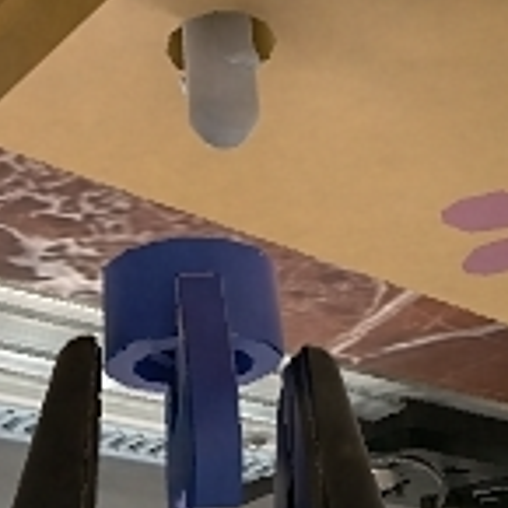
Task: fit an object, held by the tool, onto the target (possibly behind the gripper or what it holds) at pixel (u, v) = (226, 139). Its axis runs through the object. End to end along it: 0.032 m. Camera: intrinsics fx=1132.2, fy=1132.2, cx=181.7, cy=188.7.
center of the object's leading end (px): [188, 270]
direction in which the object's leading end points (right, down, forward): [-0.05, -0.89, 0.46]
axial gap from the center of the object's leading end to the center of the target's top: 16.2 mm
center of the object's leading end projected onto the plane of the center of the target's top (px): [181, 159]
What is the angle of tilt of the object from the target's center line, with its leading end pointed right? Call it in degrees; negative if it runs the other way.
0
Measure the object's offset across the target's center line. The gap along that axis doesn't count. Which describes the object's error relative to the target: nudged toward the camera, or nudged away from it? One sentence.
It's nudged away from the camera.
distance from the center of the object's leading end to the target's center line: 7.2 mm
